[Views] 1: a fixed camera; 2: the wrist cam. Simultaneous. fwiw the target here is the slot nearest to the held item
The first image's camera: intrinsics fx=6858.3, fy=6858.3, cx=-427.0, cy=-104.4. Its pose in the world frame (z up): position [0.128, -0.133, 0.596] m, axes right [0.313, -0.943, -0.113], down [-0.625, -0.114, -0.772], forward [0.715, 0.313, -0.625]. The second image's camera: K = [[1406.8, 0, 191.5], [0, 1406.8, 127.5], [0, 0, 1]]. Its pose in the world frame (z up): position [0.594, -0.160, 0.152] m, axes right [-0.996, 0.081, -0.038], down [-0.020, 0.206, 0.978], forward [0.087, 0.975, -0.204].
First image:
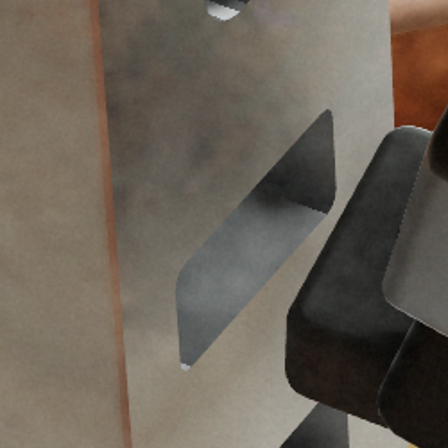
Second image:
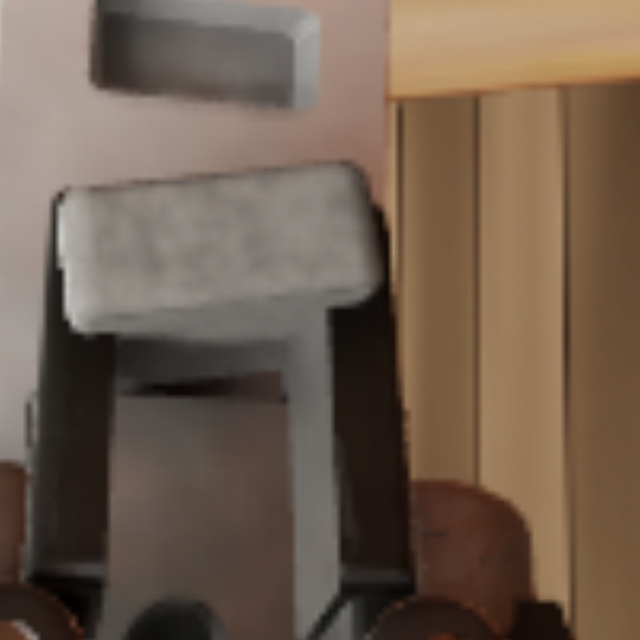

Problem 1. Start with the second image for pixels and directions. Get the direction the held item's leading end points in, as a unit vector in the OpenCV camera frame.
[-0.09, 0.34, 0.94]
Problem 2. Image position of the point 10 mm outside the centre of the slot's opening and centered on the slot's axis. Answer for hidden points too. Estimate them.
(212, 336)
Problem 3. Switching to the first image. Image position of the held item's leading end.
(334, 251)
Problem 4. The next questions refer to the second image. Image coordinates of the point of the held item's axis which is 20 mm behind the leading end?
(201, 291)
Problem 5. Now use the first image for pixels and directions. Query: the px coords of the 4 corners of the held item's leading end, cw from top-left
(391, 114), (387, 186), (276, 389), (278, 318)
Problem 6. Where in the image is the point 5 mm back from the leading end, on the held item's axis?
(381, 268)
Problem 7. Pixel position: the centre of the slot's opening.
(257, 239)
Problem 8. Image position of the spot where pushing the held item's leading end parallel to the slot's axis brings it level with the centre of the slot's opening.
(271, 227)
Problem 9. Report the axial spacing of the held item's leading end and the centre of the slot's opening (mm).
7.1 mm
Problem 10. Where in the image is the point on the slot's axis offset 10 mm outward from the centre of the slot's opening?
(345, 272)
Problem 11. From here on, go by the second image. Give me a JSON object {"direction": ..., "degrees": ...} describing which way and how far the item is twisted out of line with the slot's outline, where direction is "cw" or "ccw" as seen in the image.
{"direction": "ccw", "degrees": 9}
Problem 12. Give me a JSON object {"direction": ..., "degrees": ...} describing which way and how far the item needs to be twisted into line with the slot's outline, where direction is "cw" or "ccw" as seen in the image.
{"direction": "cw", "degrees": 9}
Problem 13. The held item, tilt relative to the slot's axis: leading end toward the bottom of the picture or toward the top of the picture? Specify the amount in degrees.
Down, 8 degrees
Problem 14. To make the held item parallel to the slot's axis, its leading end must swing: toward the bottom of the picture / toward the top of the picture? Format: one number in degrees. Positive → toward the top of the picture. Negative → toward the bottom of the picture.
8
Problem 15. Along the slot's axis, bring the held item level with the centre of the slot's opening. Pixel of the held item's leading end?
(171, 334)
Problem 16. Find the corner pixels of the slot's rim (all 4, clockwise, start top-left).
(74, 276), (311, 293), (308, 403), (67, 390)
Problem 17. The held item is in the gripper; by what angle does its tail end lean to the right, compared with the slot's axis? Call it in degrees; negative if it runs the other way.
-7
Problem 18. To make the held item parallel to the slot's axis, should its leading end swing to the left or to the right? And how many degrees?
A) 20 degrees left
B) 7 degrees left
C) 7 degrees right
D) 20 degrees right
B
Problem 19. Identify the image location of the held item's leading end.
(183, 331)
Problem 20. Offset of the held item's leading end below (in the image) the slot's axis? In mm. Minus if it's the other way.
-0.8
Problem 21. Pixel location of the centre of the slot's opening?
(192, 340)
